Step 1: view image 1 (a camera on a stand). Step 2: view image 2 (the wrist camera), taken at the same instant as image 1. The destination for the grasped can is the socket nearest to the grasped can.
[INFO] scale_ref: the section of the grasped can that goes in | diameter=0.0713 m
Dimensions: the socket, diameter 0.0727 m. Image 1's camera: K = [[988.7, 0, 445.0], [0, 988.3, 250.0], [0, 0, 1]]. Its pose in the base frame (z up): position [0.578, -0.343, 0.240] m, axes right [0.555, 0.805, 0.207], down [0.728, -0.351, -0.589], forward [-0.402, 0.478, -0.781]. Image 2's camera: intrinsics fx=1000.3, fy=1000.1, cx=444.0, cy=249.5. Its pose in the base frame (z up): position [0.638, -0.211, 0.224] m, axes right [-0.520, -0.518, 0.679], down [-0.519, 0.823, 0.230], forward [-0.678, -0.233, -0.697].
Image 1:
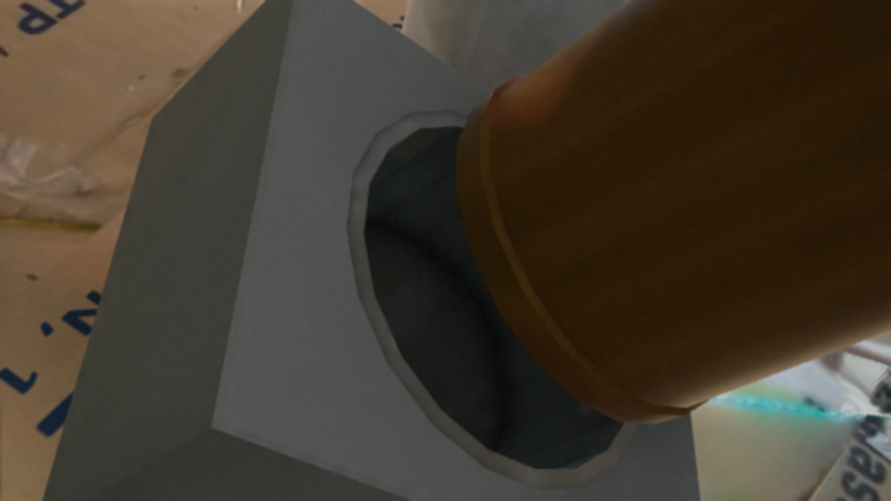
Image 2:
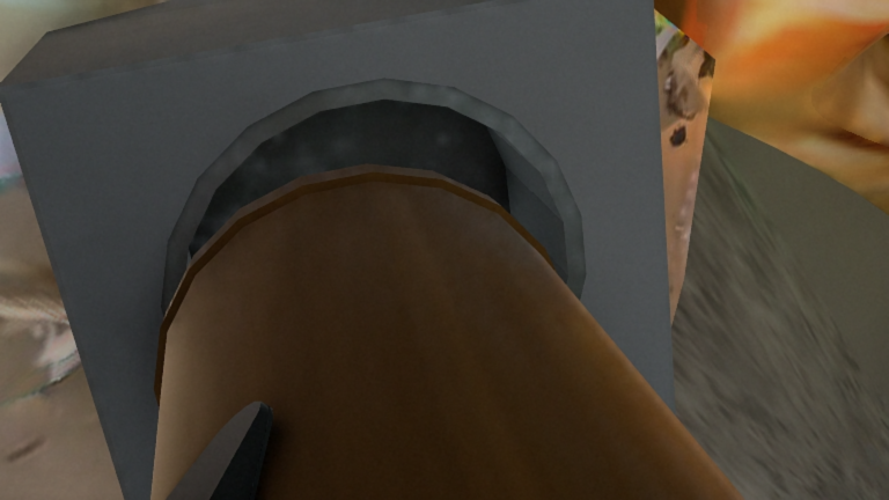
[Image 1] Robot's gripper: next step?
Shift the grasped can 8 mm nearer to the camera. Then guide it straight in.
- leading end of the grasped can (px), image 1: [584, 251]
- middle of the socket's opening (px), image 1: [513, 287]
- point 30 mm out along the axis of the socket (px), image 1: [633, 221]
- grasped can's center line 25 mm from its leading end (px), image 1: [691, 194]
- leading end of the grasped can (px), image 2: [366, 352]
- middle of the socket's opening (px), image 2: [383, 290]
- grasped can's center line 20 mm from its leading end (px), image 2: [383, 409]
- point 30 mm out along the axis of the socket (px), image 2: [415, 362]
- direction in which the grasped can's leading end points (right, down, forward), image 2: [-0.21, -0.36, 0.91]
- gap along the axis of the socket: 13 mm
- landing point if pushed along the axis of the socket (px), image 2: [355, 321]
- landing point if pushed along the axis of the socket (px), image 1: [535, 278]
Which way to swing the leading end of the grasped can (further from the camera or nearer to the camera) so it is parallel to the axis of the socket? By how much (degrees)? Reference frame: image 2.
0 degrees
